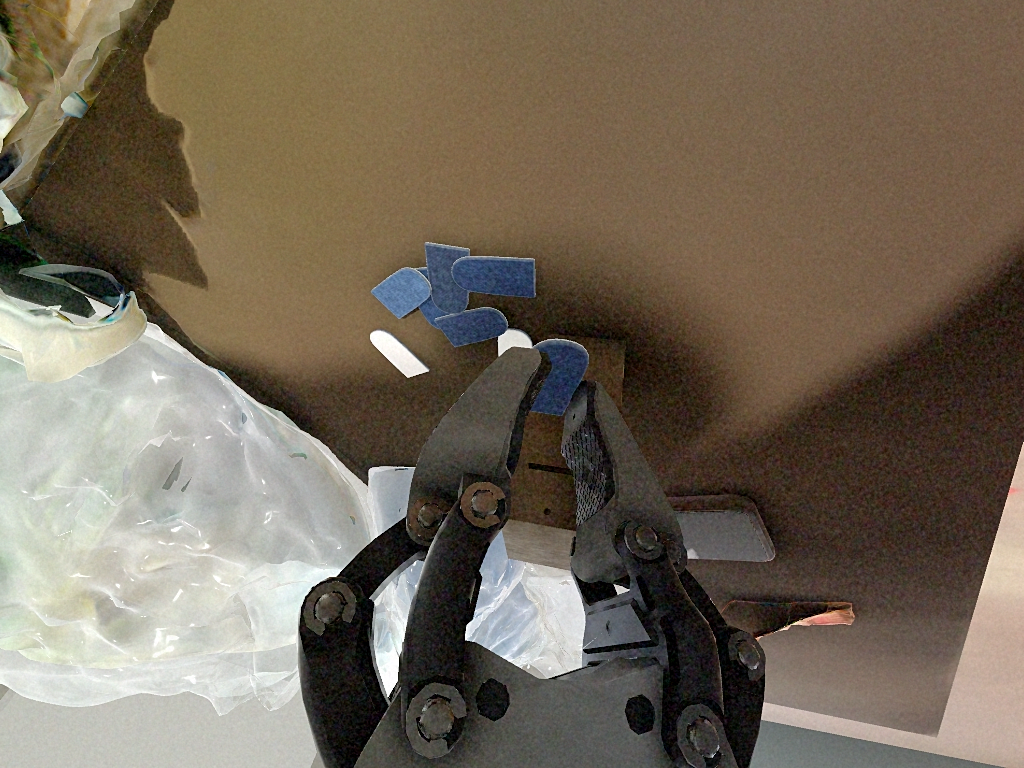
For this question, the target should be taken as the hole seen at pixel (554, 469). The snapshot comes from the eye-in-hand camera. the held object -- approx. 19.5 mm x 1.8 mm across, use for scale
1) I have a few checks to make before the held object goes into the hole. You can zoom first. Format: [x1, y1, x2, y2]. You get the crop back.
[390, 230, 650, 490]
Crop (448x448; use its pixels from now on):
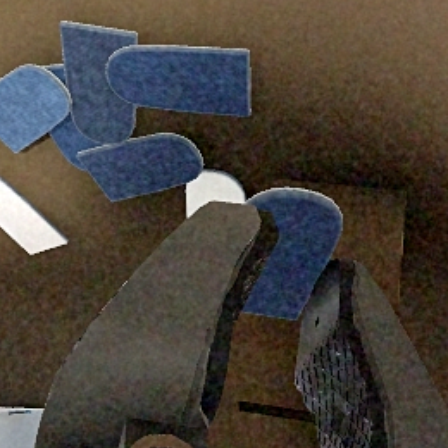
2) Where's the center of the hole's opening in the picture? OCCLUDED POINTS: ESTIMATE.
(283, 412)
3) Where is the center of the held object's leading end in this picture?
(249, 310)
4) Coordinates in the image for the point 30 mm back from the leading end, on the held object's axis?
(291, 219)
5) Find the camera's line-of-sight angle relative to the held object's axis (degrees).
33°
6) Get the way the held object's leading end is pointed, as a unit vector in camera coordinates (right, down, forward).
[-0.19, 0.55, 0.81]
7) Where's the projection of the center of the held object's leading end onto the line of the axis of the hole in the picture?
(284, 345)
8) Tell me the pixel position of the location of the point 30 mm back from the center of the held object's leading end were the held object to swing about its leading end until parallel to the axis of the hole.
(243, 202)
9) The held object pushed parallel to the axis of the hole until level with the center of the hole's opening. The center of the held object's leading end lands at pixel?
(252, 379)
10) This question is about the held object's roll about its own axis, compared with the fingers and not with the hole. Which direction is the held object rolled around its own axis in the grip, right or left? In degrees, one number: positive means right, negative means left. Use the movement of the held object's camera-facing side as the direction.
1
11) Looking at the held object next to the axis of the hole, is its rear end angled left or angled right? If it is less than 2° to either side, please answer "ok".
Right
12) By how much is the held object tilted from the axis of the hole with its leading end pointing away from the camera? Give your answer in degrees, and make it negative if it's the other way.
6
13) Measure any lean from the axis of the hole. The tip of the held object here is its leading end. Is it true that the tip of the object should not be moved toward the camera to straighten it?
No
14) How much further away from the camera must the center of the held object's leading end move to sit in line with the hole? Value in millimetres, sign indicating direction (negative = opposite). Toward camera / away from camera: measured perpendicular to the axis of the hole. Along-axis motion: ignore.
-8
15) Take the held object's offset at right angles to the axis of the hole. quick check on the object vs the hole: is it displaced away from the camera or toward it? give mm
away from the camera, 8 mm
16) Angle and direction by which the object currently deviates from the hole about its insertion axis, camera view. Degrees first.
9° counterclockwise
